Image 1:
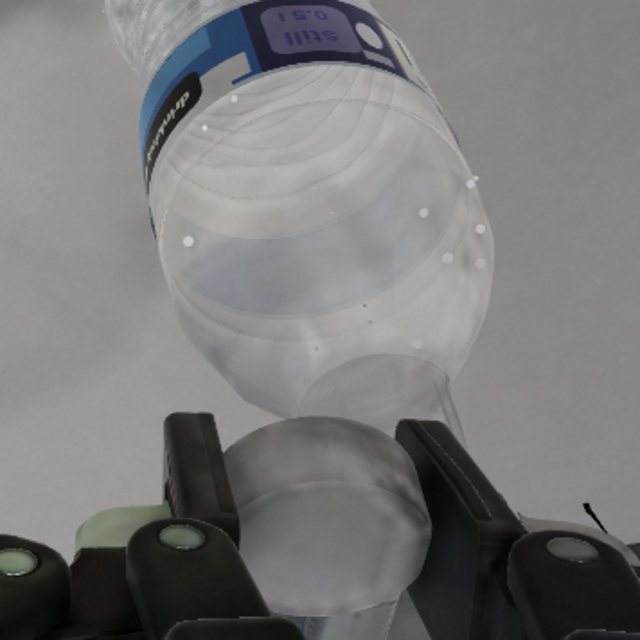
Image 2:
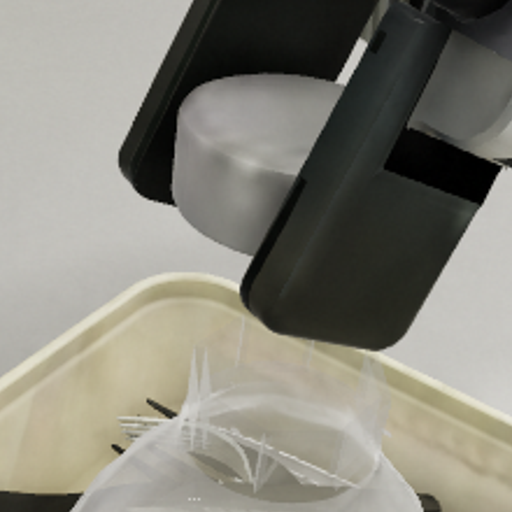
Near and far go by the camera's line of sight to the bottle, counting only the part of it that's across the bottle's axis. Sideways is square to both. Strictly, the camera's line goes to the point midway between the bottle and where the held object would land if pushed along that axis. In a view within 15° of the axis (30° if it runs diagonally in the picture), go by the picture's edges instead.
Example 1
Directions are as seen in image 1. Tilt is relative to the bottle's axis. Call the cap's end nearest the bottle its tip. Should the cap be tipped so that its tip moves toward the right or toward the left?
Its tip should move toward the left.

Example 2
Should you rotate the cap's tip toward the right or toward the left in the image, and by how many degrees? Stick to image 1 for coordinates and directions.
Toward the left, 3°

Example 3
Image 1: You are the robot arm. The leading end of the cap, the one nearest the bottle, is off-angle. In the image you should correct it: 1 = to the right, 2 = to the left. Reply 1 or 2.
2

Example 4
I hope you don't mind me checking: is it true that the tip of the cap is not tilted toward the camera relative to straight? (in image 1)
Yes

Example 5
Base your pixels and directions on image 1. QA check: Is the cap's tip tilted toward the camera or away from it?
The tip is tilted 2° away from the camera.

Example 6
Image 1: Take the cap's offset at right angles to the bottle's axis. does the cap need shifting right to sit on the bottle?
yes

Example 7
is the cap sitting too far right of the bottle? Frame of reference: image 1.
no

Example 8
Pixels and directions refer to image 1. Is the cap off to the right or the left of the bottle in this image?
The left

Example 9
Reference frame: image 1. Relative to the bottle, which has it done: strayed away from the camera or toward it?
toward

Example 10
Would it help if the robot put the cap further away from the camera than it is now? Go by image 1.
Yes

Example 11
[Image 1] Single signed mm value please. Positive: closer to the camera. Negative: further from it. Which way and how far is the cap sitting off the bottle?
11.9
